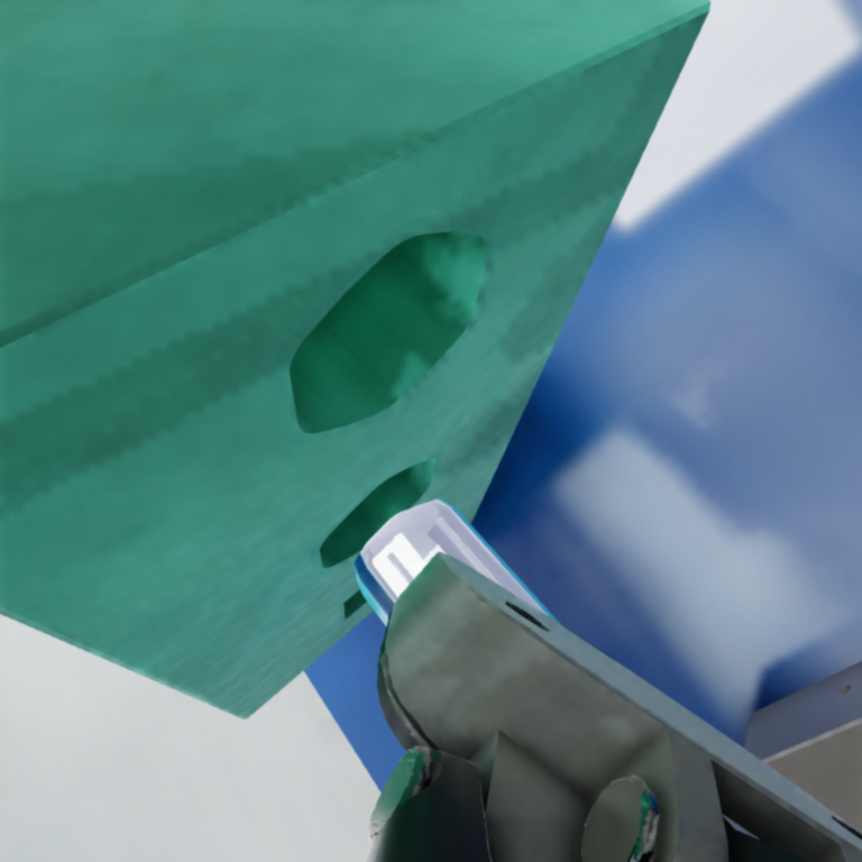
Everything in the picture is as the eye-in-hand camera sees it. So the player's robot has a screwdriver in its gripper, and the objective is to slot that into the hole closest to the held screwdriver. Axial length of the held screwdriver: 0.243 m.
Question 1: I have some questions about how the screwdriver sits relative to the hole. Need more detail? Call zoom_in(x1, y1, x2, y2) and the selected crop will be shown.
zoom_in(280, 430, 510, 660)
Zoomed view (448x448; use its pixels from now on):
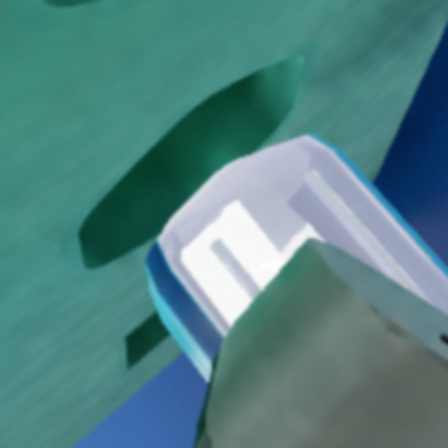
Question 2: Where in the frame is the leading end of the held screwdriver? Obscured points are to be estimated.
(221, 198)
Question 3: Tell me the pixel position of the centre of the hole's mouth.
(195, 164)
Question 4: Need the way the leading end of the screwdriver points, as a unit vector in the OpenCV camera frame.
[-0.63, -0.67, 0.40]
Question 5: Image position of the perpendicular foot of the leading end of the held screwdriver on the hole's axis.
(224, 197)
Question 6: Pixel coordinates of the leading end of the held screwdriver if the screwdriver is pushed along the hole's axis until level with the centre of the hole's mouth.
(192, 165)
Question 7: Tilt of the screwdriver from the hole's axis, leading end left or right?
Right
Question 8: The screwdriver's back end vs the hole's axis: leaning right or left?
Left
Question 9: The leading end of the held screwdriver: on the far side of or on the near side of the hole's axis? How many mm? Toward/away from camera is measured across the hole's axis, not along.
0 mm
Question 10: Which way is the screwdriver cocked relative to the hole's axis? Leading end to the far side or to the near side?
Far side
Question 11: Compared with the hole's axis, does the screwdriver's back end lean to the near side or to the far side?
Near side
